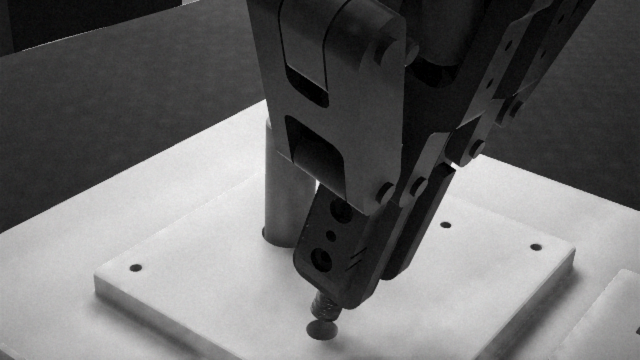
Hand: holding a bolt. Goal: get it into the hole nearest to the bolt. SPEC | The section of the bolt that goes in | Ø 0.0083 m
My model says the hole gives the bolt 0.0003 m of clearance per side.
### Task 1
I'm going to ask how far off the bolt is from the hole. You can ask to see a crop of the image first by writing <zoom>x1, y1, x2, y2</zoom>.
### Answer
<zoom>280, 260, 380, 360</zoom>
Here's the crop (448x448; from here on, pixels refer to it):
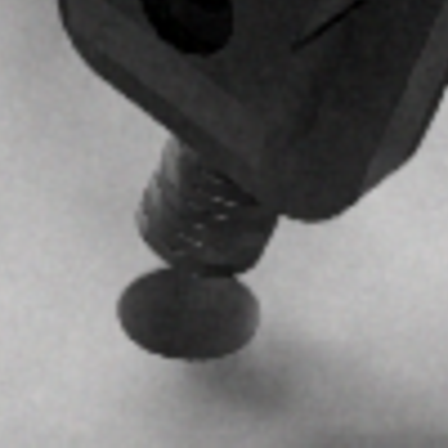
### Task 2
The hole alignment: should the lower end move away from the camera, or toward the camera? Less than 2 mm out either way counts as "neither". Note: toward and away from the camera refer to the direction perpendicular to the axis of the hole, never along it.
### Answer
neither
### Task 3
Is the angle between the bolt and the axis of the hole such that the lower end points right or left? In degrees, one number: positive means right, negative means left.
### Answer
-16.2
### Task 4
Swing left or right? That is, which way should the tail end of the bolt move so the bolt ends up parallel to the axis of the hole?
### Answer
Left
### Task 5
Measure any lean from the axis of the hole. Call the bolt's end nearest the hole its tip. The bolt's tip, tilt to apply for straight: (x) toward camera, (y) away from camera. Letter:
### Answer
x
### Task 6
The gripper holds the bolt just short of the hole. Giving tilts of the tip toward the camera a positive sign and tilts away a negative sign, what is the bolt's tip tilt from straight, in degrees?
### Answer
-4.7°
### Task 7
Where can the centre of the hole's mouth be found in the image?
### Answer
(190, 311)
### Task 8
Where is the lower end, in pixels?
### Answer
(199, 232)
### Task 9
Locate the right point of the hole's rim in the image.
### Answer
(261, 315)
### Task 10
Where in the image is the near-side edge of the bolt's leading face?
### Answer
(195, 279)
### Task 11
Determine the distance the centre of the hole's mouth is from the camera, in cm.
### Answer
25.7 cm
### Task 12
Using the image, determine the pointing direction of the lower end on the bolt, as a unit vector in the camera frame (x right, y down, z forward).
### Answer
[-0.31, 0.77, 0.56]
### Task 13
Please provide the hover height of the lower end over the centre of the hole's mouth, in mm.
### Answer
6.5 mm
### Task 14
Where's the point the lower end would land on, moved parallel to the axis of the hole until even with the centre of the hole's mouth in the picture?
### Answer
(195, 313)
